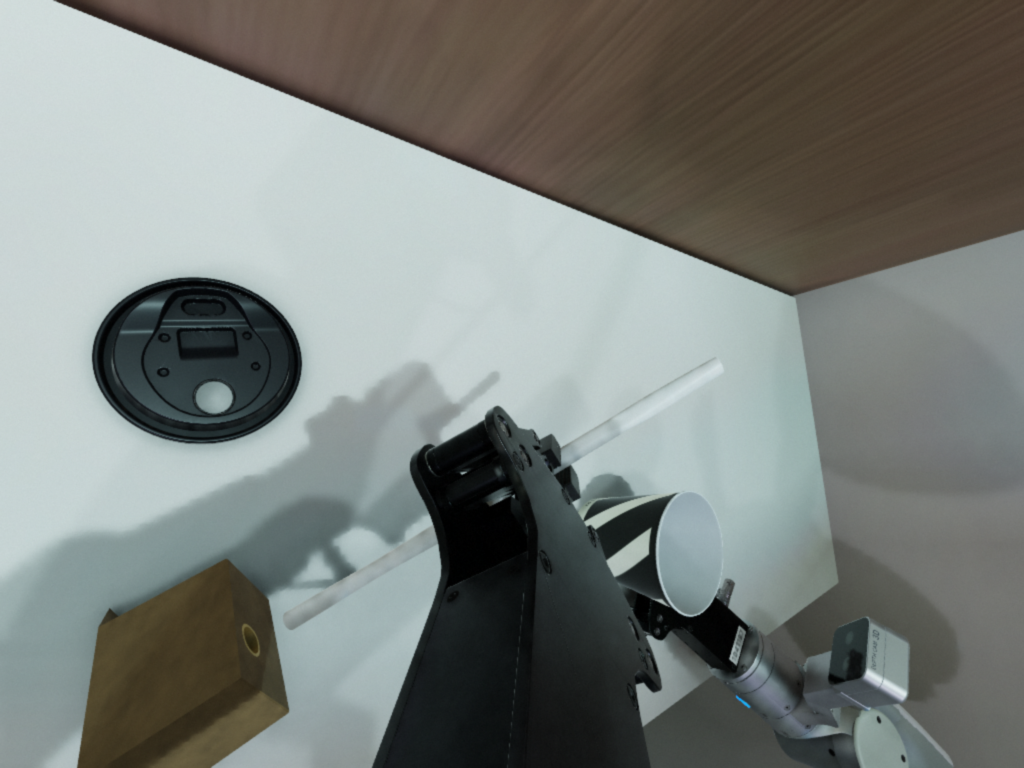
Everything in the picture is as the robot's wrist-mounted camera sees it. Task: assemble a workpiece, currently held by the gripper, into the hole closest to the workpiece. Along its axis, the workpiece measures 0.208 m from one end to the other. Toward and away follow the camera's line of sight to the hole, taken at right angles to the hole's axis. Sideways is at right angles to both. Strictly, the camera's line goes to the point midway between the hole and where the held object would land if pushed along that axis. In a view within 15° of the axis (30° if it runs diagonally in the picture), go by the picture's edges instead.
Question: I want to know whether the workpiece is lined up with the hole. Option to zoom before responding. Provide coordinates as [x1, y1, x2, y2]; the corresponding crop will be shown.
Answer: [210, 560, 350, 700]
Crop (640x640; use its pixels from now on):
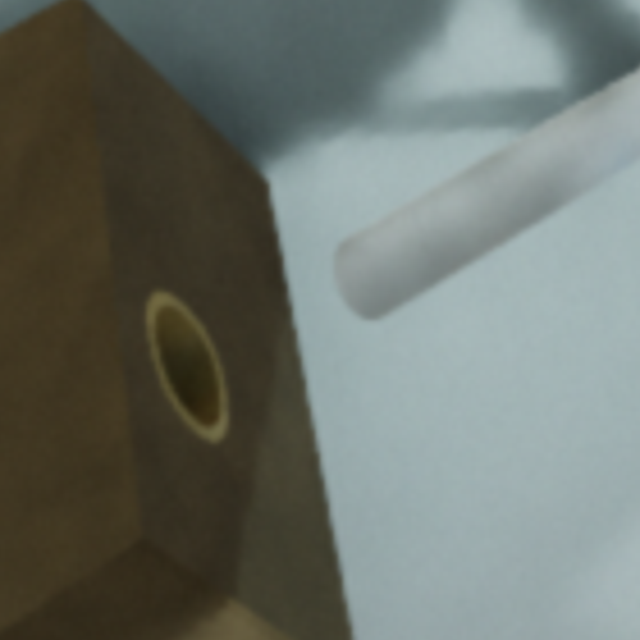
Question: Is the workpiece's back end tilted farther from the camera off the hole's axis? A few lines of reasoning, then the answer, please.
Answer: If it were straight, the workpiece would be seen about 76° from end-on
It's seen about 53° from end-on
Its back end leans 76 - 53 = 23° closer to the camera, so its leading end points farther from the camera
So: no
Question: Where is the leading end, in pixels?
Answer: (365, 277)
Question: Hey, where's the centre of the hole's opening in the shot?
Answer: (188, 364)
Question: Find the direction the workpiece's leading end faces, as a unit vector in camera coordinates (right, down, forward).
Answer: [-0.86, 0.52, 0.02]
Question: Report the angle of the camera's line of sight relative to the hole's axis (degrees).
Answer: 73°
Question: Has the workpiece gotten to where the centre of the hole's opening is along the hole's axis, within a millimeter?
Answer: no
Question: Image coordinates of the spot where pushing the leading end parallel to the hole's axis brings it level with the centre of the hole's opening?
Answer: (193, 384)
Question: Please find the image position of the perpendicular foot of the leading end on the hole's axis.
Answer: (359, 258)
